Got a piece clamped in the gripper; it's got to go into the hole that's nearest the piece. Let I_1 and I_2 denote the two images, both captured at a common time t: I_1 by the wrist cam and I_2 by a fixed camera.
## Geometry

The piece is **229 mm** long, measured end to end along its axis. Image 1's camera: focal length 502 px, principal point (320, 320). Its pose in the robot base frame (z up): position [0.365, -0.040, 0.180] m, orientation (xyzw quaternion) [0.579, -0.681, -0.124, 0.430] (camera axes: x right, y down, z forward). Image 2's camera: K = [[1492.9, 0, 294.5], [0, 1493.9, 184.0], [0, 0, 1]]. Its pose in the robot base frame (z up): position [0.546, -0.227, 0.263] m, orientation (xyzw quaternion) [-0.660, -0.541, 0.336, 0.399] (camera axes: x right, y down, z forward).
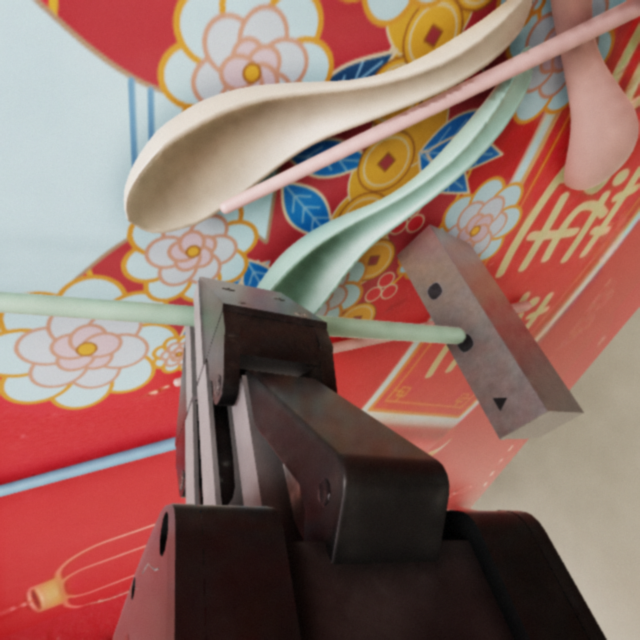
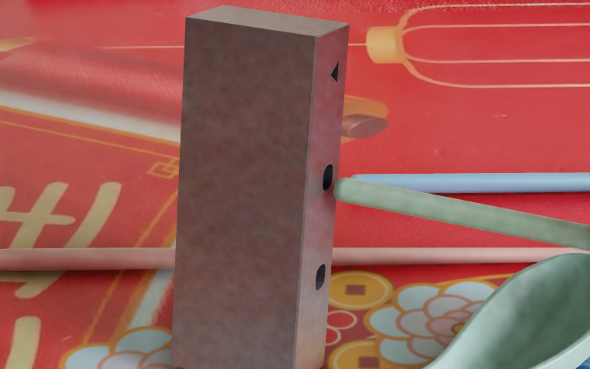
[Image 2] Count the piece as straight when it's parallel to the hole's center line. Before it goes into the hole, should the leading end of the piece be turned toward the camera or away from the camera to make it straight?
away

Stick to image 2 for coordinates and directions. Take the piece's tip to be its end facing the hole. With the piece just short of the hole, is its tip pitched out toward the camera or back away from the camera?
Out toward the camera

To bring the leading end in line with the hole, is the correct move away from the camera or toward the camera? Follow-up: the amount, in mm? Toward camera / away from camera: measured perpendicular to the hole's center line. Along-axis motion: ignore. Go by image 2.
0.9 mm away
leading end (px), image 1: (462, 336)
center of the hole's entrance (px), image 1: (465, 343)
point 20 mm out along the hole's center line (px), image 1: (437, 337)
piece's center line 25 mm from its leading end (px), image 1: (414, 332)
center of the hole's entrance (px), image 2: (327, 177)
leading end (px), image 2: (334, 187)
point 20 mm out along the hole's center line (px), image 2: (401, 190)
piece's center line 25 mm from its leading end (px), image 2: (431, 206)
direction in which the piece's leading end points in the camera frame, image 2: [-0.97, -0.19, 0.12]
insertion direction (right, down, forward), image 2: [-0.92, -0.17, 0.36]
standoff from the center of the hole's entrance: 2.6 mm
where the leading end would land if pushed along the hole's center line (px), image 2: (325, 185)
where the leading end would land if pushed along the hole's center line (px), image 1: (465, 336)
